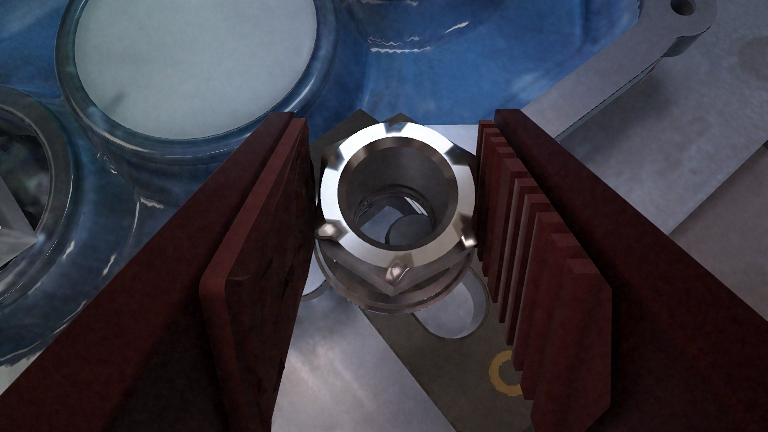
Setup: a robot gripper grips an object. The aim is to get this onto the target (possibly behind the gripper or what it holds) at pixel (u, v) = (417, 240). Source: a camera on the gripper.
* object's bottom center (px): (393, 231)
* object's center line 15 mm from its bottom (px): (395, 210)
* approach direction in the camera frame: [0.01, 0.28, 0.96]
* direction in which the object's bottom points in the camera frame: [0.00, 0.27, 0.96]
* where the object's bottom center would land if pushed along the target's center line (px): (393, 245)

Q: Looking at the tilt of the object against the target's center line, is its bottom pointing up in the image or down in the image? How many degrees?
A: 1° up

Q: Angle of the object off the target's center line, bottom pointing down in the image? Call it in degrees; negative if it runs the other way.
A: -1

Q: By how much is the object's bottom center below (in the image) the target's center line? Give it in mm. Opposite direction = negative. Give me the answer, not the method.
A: 1

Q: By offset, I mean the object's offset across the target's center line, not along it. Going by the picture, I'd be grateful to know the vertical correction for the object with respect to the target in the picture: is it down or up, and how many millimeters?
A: Up, 1 mm

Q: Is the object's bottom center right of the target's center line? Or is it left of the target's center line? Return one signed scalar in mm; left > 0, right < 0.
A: 5
